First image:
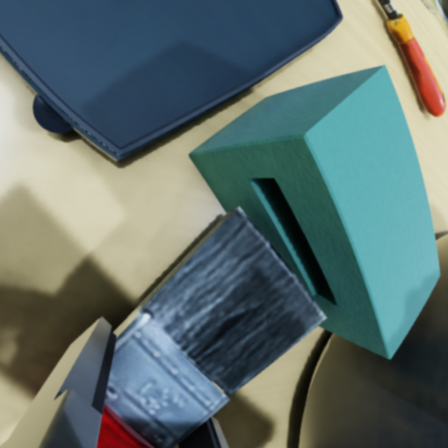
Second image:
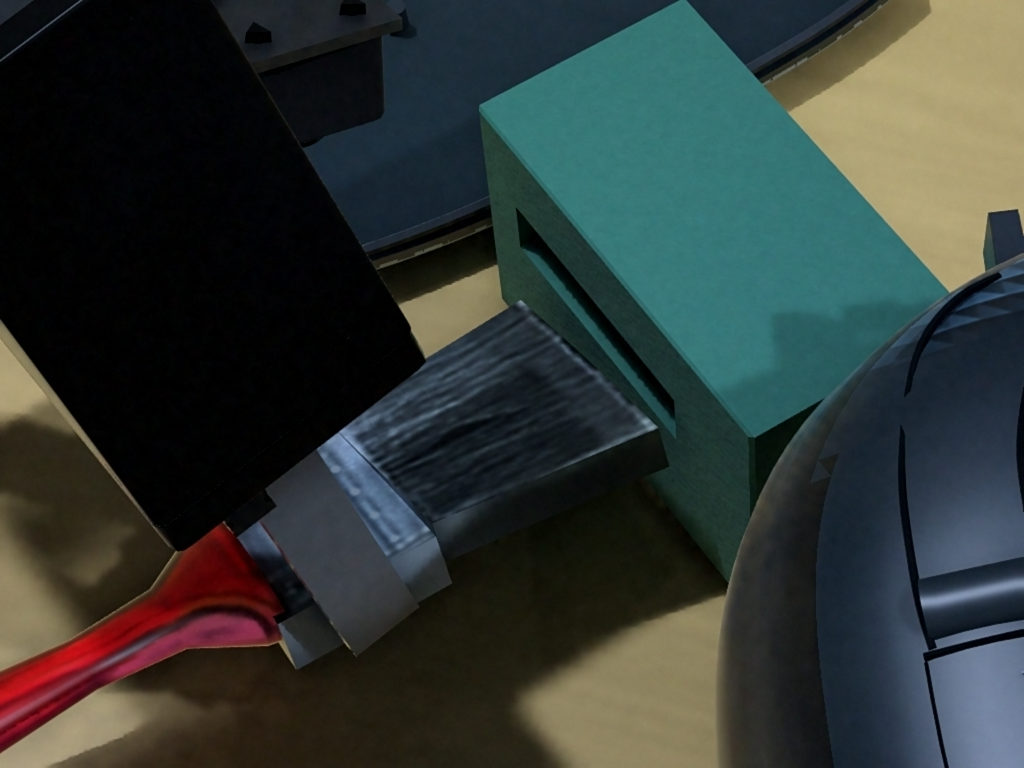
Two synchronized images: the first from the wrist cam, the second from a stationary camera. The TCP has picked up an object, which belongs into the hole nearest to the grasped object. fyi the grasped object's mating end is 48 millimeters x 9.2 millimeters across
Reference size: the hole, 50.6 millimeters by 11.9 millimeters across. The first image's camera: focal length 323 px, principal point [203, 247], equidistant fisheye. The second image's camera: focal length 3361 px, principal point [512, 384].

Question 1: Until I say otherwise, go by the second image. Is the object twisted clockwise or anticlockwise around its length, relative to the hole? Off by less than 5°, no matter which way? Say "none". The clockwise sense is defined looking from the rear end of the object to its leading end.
anticlockwise

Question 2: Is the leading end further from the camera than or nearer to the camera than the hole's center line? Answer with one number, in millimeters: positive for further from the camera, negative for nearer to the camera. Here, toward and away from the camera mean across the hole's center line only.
+3

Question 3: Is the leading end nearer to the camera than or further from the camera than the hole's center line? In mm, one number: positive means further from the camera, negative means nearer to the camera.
+3

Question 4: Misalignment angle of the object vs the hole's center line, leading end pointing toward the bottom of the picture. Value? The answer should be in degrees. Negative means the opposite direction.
0

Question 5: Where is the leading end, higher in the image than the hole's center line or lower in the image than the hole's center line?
lower

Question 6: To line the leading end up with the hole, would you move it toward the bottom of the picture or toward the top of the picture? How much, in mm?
9 mm up

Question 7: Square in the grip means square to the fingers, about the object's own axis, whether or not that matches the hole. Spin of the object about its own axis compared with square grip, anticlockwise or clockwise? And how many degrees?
4° anticlockwise

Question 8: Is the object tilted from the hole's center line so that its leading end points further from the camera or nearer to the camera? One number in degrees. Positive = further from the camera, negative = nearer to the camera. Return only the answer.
-1
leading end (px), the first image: [281, 265]
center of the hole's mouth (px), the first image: [298, 247]
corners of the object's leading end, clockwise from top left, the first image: [230, 209], [240, 205], [327, 317], [312, 314]
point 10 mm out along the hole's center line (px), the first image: [277, 270]
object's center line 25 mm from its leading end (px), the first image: [227, 319]
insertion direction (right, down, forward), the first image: [0.71, -0.66, 0.25]
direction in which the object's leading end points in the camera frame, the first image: [0.72, -0.66, 0.23]
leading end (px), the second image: [594, 380]
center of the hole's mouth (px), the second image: [594, 320]
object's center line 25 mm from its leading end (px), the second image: [473, 449]
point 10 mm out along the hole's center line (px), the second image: [546, 347]
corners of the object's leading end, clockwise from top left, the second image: [523, 298], [659, 427], [670, 466], [535, 336]
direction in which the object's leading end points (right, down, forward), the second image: [0.85, -0.48, 0.24]
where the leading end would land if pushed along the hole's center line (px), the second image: [614, 369]
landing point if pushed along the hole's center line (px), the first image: [289, 256]
